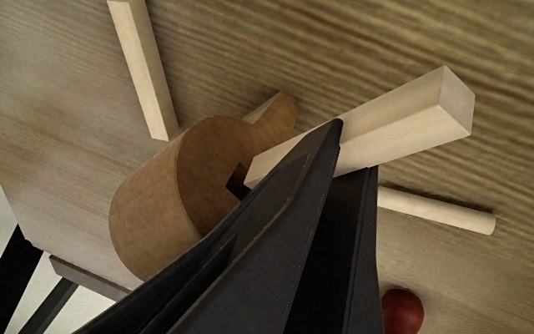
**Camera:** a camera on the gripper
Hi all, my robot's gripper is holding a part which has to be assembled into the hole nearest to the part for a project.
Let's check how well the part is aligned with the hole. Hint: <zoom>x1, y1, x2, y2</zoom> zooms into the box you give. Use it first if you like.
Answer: <zoom>200, 120, 300, 220</zoom>
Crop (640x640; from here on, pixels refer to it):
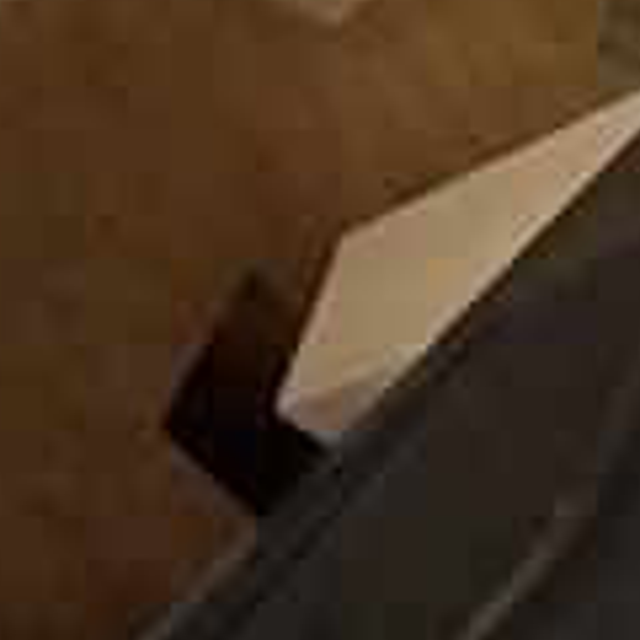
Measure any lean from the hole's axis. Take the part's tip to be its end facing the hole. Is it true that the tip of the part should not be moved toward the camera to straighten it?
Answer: No
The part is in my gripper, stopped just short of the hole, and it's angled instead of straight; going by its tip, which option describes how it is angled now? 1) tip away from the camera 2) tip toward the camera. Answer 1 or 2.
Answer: 1
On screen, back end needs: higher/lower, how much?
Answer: Higher, 4°
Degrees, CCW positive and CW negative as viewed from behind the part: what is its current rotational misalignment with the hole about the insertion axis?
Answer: 11°
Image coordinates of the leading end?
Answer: [388, 372]
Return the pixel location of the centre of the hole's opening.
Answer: [284, 420]
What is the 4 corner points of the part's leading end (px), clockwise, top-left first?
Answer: [342, 230], [499, 336], [434, 516], [270, 412]
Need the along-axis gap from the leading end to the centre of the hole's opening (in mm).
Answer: 8 mm
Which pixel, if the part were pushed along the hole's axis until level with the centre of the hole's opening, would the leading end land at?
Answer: [295, 422]
